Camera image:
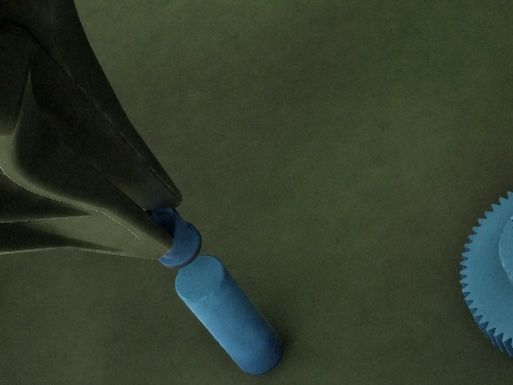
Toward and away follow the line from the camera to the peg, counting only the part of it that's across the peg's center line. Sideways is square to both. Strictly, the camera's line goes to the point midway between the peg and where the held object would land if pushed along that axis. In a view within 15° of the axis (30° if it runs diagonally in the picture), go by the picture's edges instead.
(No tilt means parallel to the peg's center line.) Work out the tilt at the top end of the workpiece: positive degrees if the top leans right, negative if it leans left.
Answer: -4°

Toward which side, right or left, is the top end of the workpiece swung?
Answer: left

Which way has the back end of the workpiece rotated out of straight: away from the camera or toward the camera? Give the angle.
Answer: Toward the camera, 6°

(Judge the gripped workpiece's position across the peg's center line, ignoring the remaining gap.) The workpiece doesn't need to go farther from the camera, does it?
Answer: No, it doesn't.

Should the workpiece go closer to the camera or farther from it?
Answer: Closer
